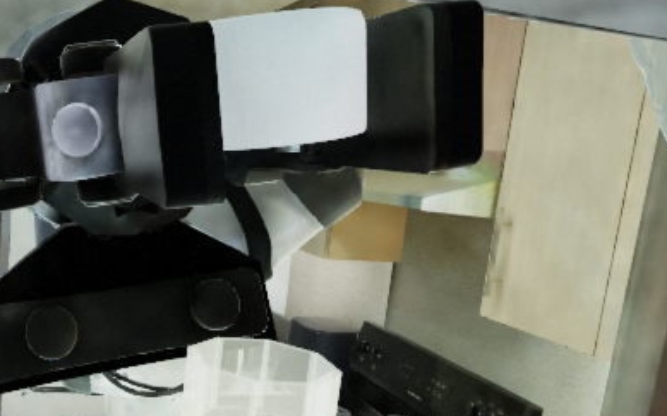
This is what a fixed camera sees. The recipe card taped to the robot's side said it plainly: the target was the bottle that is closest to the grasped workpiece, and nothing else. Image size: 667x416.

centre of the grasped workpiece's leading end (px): (262, 137)
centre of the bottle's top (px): (262, 358)
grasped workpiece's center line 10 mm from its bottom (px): (258, 70)
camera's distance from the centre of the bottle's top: 11.0 cm
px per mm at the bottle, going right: 6.2
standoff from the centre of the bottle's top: 36 mm
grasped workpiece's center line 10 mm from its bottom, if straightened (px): (269, 71)
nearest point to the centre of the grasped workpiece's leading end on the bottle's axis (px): (288, 140)
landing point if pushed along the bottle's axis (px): (237, 360)
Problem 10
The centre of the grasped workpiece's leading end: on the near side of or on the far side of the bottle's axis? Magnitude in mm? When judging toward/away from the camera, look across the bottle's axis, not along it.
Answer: 3 mm to the near side
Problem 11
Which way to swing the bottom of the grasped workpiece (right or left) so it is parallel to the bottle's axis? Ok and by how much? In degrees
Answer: 9° left
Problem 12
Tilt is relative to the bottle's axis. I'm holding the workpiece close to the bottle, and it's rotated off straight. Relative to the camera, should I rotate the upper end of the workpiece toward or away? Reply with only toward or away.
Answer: away
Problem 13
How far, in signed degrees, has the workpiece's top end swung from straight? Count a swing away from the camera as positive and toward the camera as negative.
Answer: -8°
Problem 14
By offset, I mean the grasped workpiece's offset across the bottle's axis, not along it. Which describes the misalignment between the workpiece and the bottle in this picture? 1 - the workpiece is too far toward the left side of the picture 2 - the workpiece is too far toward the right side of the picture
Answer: 1
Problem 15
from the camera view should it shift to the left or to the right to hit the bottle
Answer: to the right
